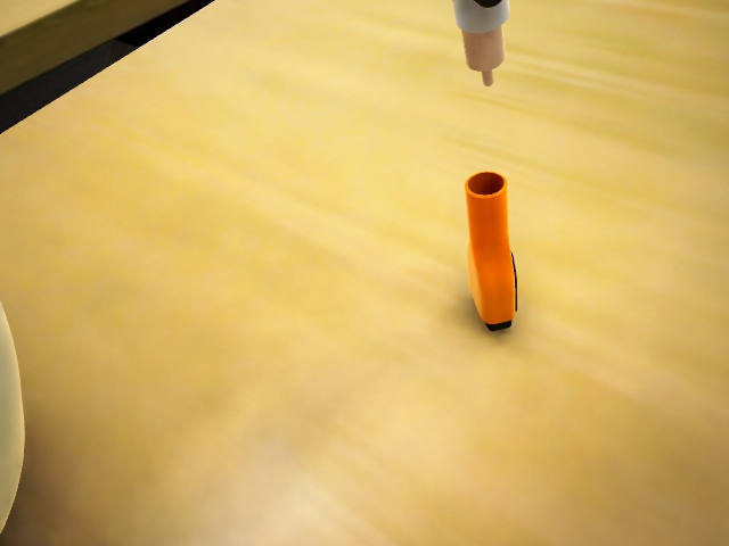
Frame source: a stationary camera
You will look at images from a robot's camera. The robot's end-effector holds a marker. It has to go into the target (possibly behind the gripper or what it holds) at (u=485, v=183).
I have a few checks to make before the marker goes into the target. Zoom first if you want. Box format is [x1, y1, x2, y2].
[320, 0, 670, 350]
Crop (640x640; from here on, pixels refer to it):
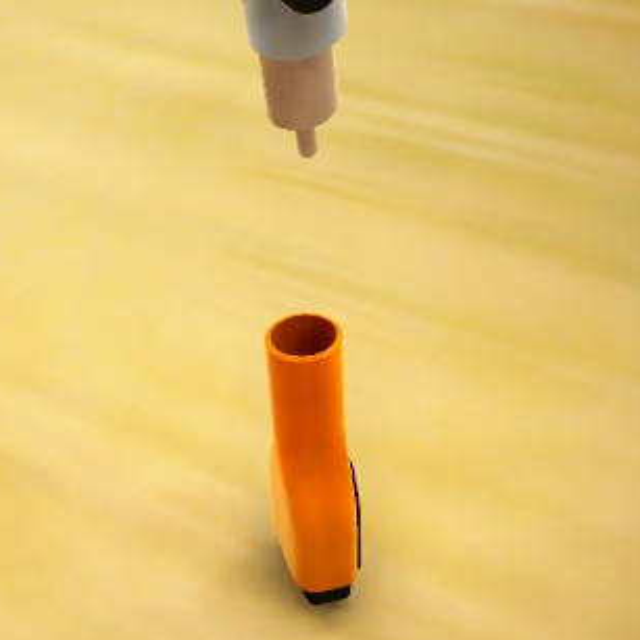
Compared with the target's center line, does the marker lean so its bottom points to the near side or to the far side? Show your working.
Bottom at (308, 156)
10 mm back along its center line: (299, 87)
If it were straight, that would be at (305, 76)
The difference has a component of 8.5 px to the near side
At about 4.54 px/mm, that's 8.5 / 4.54 = 1.9 mm
Its upper end leans asin(1.9 / 10) = 11° that way, so its bottom points to the far side
Final answer: Far side
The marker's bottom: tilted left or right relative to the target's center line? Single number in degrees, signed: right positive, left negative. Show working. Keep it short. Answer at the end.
Bottom at (308, 156)
10 mm back along its center line: (299, 87)
If it were straight, that would be at (305, 76)
The difference has a component of 6.4 px left
At about 9.3 px/mm, that's 6.4 / 9.3 = 0.7 mm
Its upper end leans asin(0.7 / 10) = 4° that way, so its bottom points right
Final answer: 4
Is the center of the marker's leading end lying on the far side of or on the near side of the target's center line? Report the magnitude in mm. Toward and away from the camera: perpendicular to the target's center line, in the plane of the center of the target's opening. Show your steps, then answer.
Bottom at (308, 156), target at (303, 335)
Gap along the axis ≈ 29.0 mm
Pushed straight in, it lands at (317, 348)
Its miss has a component of 14.1 px to the near side
Scale that way ≈ 4.8 px/mm
Offset = 14.1 / 4.8 = 2.9 mm
Final answer: 2.9 mm to the near side
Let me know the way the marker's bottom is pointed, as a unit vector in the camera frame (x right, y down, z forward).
[0.25, 0.53, 0.81]
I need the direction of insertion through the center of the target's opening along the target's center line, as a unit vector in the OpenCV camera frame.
[0.17, 0.68, 0.71]
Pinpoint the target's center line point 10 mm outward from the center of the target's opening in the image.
(300, 275)
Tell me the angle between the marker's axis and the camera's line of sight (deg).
48
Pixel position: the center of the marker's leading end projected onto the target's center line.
(292, 144)
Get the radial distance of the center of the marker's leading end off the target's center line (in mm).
3.4
